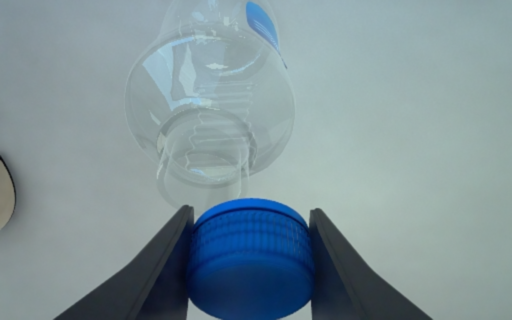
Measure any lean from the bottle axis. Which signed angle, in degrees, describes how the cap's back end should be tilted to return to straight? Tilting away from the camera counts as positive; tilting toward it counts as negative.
-3°
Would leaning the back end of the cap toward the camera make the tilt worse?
No
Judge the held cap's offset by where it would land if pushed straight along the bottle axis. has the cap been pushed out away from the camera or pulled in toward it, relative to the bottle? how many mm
pushed out away from the camera, 6 mm
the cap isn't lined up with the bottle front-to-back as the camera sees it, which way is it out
back, away from the camera
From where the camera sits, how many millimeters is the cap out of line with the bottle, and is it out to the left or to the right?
14 mm, to the right
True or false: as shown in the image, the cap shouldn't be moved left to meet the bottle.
False
